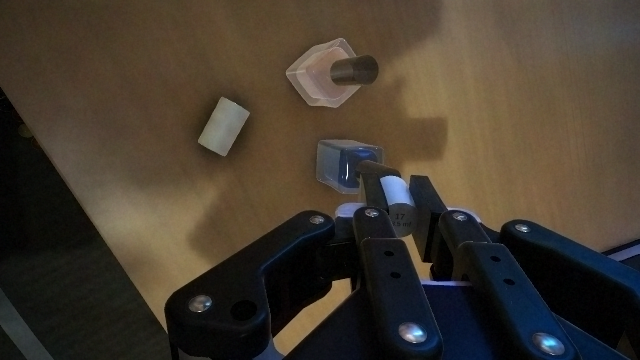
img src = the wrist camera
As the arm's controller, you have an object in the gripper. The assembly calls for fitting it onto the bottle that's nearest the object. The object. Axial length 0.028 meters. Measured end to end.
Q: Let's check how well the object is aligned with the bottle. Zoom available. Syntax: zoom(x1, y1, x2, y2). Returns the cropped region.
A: zoom(310, 110, 460, 260)
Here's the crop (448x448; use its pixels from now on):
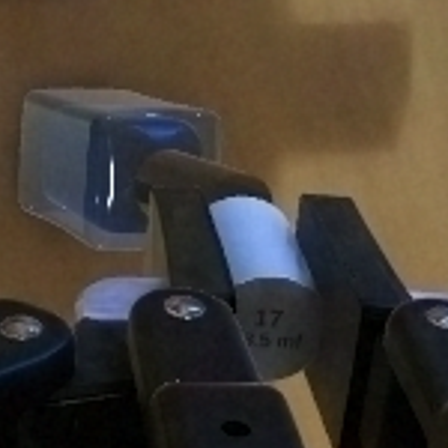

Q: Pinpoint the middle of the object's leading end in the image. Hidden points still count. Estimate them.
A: [238, 246]

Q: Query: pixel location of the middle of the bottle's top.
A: [239, 212]

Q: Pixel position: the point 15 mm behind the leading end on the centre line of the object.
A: [253, 289]

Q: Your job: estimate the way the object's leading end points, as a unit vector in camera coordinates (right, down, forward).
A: [0.03, -0.39, 0.92]

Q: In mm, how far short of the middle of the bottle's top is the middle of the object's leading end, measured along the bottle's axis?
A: 7.0 mm

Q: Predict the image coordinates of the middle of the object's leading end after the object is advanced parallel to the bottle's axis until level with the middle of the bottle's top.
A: [215, 236]

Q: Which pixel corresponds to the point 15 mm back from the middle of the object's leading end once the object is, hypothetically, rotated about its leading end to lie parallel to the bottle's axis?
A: [294, 270]

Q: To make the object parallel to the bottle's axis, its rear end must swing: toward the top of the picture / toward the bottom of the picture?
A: Up

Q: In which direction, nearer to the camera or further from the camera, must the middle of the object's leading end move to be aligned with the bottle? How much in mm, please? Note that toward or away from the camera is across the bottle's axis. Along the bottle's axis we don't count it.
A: Further, 2.7 mm

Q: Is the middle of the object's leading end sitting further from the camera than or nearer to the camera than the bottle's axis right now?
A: Nearer

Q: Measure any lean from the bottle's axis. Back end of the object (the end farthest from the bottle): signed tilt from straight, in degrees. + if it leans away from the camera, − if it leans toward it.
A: -18°
